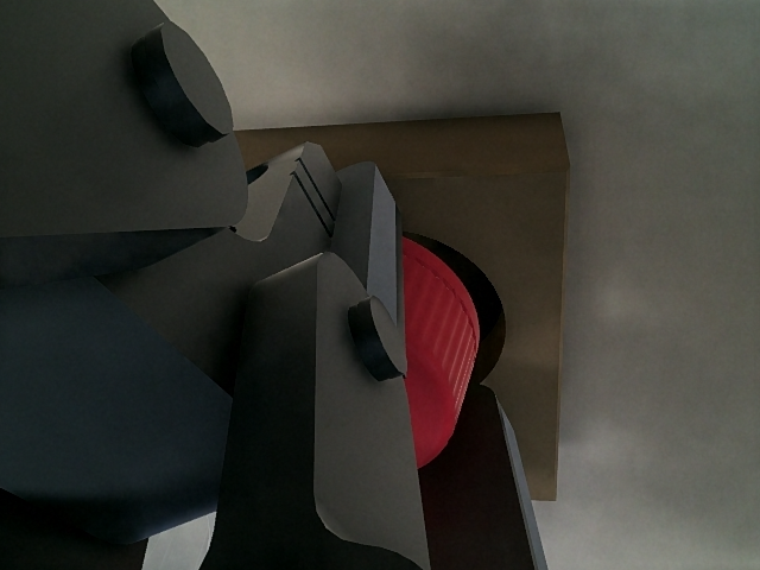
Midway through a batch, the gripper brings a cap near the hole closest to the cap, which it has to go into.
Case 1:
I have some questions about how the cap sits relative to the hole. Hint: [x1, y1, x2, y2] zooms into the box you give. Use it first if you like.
[150, 70, 590, 510]
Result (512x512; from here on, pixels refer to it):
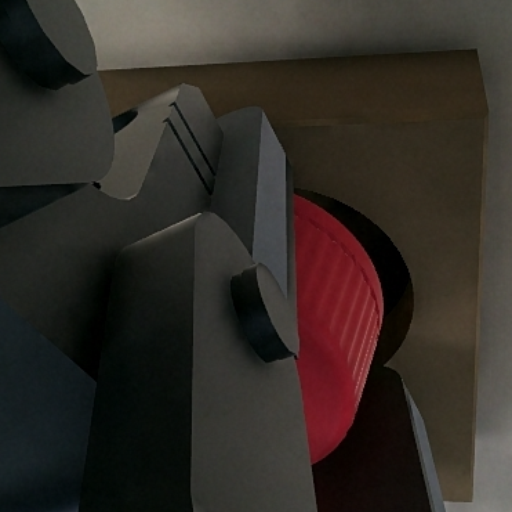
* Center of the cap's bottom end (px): (255, 291)
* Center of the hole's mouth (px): (279, 300)
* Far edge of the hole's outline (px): (259, 393)
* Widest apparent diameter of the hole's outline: 267 px
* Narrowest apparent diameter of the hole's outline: 207 px
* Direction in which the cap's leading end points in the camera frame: [0.26, -0.57, 0.78]
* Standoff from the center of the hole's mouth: 5 mm
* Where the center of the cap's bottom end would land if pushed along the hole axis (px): (261, 268)
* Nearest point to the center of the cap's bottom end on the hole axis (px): (274, 324)
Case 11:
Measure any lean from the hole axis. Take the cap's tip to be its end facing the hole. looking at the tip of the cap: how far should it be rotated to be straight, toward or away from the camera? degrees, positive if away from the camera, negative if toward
+1.9°
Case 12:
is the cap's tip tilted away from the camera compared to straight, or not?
no
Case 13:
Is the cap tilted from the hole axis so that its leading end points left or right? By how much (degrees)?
7.8° right
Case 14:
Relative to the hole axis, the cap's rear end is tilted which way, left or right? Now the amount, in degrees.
7.8° left
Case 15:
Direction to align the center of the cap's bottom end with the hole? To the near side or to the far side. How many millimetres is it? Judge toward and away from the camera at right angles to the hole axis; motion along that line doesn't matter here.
4 mm to the far side
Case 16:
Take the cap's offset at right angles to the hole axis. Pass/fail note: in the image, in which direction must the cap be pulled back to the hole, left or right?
Right
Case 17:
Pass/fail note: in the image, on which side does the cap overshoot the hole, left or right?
Left
